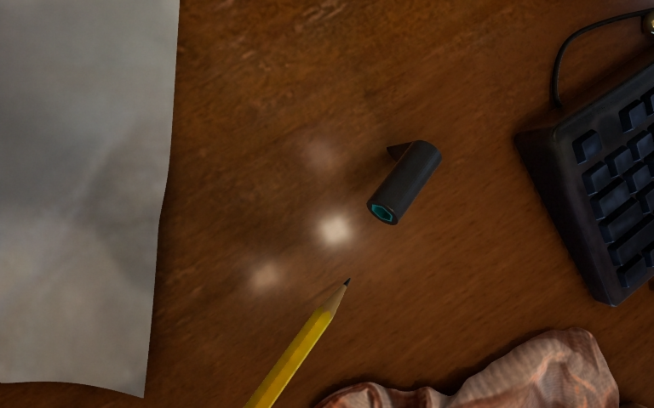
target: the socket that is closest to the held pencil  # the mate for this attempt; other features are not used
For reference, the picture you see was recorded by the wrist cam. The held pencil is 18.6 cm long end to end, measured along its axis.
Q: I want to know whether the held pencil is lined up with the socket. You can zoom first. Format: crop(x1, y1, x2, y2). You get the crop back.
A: crop(250, 170, 460, 380)
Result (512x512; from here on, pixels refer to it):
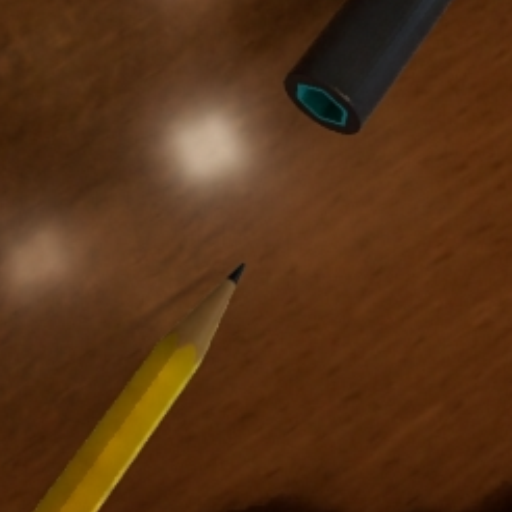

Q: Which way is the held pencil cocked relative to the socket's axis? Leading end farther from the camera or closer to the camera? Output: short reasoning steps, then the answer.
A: If it were straight, the held pencil would be seen about 77° from end-on
It's seen about 67° from end-on
Its rear end leans 77 - 67 = 10° closer to the camera, so its leading end points farther from the camera
Answer: Farther

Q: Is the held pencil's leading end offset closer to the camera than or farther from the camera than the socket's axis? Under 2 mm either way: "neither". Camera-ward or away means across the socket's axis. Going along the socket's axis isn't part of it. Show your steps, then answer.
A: Leading end at (244,263), socket at (321,104)
Gap along the axis ≈ 34.4 mm
Pushed straight in, it lands at (350,116)
Its miss has a component of 7.5 px closer to the camera
Scale that way ≈ 2.19 px/mm
Offset = 7.5 / 2.19 = 3.4 mm
Answer: Closer

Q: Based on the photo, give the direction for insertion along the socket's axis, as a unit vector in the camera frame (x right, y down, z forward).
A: [0.59, -0.73, 0.34]

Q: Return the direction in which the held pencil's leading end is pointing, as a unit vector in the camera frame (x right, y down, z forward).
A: [0.57, -0.65, 0.50]

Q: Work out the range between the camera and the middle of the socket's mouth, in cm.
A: 17.0 cm
